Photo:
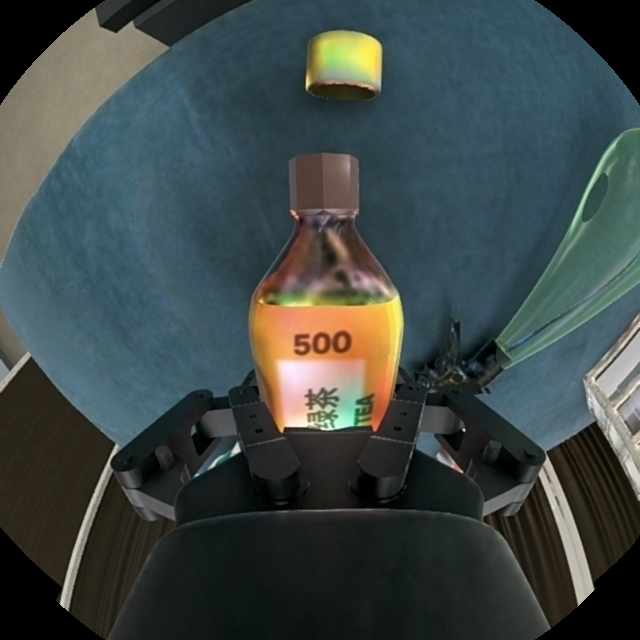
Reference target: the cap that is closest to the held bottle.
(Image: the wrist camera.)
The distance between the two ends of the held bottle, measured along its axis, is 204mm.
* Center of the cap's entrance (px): [343, 92]
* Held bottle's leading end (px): [323, 159]
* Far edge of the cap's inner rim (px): [341, 99]
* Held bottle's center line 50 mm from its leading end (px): [325, 278]
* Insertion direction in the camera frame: [0.04, -0.84, -0.54]
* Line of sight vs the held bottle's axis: 79 degrees
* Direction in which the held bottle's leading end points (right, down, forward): [-0.02, -0.91, -0.41]
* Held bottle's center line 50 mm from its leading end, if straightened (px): [318, 272]
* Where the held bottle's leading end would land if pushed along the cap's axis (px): [327, 81]
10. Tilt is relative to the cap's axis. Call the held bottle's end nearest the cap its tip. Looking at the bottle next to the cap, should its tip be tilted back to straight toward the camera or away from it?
Its tip should be tilted back toward the camera.
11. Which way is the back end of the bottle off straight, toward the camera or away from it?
Toward the camera, by 9°.
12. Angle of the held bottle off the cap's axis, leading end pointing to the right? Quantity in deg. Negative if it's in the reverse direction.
-4
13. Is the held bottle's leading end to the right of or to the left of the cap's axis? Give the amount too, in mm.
Left, 6.8 mm
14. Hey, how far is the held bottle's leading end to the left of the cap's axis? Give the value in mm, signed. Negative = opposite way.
6.8
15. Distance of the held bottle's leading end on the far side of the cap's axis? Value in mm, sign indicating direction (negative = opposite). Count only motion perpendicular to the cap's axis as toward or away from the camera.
-15.9
